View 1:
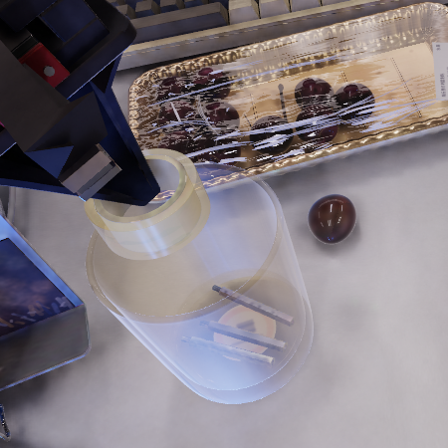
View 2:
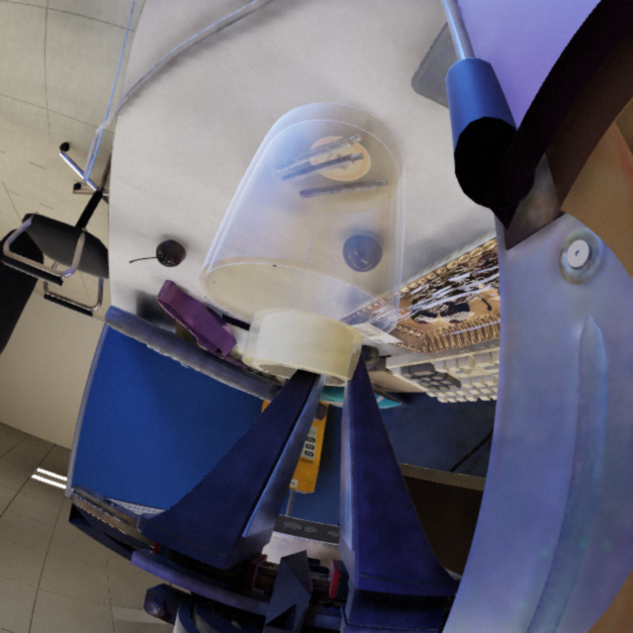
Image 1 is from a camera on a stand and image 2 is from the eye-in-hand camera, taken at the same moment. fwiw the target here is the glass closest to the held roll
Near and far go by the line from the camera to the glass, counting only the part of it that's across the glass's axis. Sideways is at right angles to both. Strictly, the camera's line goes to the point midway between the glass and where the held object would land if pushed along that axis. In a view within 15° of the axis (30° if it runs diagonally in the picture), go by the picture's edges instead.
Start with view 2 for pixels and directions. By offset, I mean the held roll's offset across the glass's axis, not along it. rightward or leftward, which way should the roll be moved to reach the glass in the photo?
leftward
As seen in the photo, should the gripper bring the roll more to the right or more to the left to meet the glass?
It should bring it more to the left.
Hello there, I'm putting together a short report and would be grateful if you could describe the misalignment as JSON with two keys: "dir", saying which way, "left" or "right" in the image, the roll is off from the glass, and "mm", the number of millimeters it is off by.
{"dir": "right", "mm": 6}
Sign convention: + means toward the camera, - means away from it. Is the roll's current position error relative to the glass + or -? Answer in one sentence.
The error is +.
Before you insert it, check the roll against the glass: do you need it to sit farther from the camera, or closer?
Farther
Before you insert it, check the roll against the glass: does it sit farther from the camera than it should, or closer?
Closer
